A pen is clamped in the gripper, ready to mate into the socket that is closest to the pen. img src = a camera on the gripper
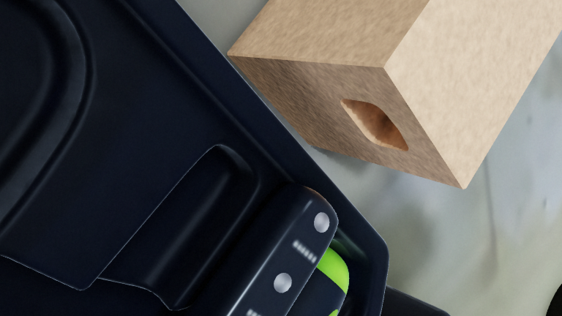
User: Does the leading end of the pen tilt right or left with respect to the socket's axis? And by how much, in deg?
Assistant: left, 1°
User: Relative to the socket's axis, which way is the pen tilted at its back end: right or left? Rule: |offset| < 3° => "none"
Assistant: none
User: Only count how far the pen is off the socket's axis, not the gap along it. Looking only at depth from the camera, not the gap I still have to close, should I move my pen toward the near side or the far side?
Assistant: Toward the near side.
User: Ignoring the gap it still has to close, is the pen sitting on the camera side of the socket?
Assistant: No
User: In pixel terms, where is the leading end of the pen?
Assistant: (317, 195)
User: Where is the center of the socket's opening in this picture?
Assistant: (375, 125)
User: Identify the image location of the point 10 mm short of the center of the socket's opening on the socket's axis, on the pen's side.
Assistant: (351, 161)
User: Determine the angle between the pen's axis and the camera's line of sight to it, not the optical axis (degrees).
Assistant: 78°
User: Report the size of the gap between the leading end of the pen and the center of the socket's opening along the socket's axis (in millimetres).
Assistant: 20.1 mm
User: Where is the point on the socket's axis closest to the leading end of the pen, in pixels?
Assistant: (326, 198)
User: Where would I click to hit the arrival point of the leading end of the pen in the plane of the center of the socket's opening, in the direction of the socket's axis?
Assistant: (366, 124)
